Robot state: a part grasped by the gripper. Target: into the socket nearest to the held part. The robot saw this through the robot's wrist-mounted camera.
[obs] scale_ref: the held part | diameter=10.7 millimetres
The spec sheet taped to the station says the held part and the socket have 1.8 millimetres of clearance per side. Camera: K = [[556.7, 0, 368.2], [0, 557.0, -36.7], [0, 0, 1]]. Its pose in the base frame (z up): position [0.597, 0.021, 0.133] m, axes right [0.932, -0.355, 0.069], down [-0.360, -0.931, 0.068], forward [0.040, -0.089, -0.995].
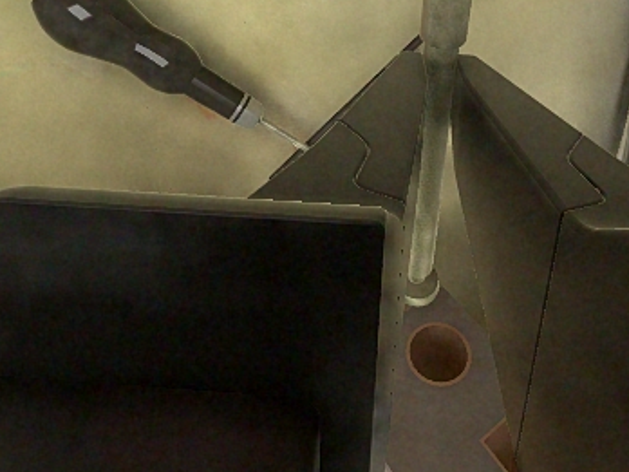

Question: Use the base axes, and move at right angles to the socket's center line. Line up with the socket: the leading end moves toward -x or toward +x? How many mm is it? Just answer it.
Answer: +x, 5.4 mm

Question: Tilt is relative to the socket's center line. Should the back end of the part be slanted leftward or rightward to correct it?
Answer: It should be slanted leftward.

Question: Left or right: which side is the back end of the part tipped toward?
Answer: Right

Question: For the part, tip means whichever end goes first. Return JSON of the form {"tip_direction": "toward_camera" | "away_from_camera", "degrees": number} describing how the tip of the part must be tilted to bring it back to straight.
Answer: {"tip_direction": "toward_camera", "degrees": 7}

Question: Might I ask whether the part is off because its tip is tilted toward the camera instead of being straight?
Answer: No

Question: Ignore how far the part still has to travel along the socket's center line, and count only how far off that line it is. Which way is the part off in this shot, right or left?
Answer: It's off to the left.

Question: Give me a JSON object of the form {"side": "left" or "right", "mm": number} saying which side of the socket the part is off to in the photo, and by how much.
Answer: {"side": "left", "mm": 5.6}

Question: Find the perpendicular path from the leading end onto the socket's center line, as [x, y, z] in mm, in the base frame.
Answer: [5.4, -1.7, -0.2]

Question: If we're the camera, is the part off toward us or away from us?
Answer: toward us

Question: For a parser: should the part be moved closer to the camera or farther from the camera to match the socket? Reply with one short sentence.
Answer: It should be moved farther from the camera.
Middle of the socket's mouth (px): x=438, y=352
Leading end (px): x=414, y=288
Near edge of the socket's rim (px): x=438, y=382
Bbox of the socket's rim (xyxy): [409, 325, 467, 382]
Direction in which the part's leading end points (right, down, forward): [-0.03, 0.90, 0.44]
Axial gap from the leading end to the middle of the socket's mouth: 21.7 mm
